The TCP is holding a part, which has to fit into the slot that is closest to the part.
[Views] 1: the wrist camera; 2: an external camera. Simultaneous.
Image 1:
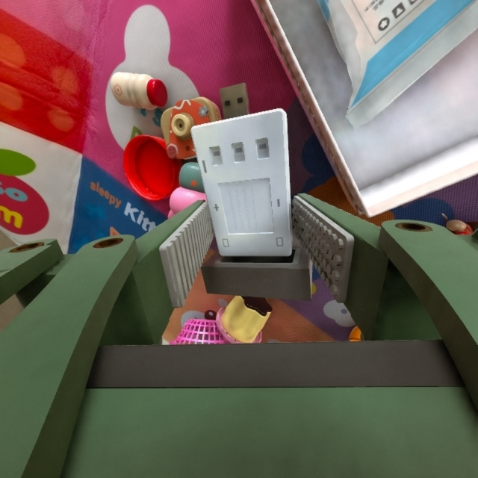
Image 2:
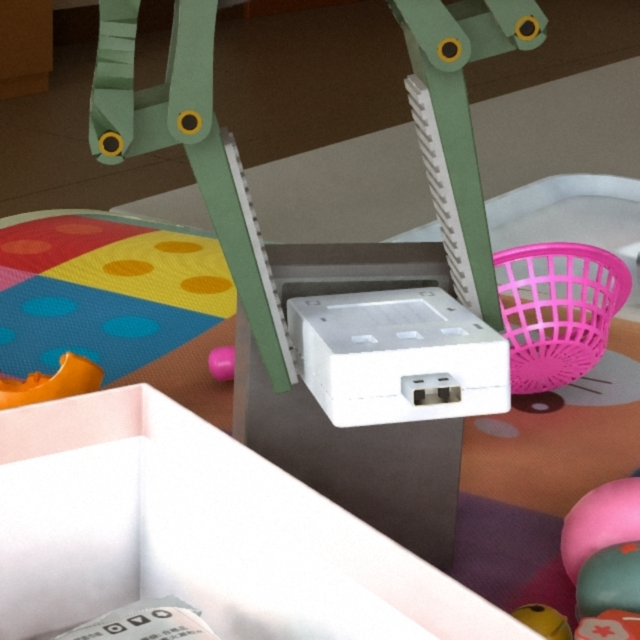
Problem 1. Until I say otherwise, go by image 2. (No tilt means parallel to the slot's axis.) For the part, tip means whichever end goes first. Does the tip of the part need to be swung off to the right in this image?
No.
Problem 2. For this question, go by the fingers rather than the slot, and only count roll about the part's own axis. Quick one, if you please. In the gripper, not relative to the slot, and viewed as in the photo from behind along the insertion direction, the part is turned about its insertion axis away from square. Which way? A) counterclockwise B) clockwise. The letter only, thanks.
B
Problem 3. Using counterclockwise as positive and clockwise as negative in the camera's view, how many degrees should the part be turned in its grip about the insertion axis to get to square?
+13°
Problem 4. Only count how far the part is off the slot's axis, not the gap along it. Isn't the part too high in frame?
No
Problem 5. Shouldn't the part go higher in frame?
Yes
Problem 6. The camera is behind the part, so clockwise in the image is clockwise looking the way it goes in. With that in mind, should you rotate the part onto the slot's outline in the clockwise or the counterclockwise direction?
Rotate it in the clockwise direction.
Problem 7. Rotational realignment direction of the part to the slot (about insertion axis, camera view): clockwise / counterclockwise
clockwise
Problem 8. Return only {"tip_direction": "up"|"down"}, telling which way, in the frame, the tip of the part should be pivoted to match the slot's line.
{"tip_direction": "up"}
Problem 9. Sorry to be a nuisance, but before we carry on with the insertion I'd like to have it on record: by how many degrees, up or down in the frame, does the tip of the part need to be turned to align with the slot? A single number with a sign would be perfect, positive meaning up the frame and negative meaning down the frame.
+7°
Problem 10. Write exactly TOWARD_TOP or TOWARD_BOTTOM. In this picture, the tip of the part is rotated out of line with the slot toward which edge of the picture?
TOWARD_BOTTOM
